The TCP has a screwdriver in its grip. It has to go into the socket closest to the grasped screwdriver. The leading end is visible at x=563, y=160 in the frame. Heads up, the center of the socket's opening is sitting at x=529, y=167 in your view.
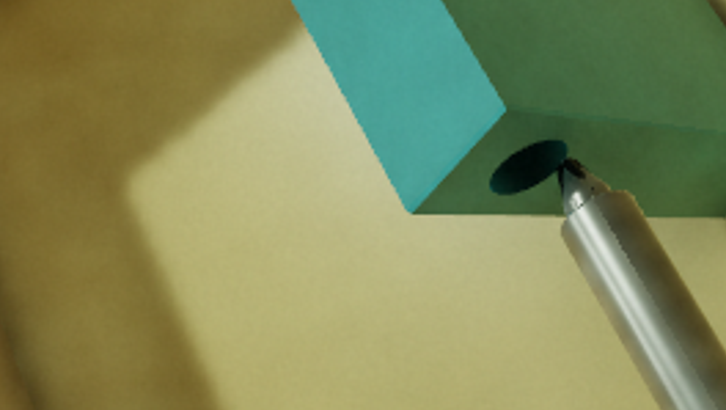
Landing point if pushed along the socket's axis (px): x=553, y=142
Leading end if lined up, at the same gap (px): x=539, y=185
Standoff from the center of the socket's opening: 2.4 mm
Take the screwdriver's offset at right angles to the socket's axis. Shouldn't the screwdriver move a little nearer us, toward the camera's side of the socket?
No
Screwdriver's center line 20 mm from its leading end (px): x=658, y=319
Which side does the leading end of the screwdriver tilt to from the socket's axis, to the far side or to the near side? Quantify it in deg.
Far side, 1.3 degrees
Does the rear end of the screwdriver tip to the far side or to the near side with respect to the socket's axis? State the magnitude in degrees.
Near side, 1.3 degrees
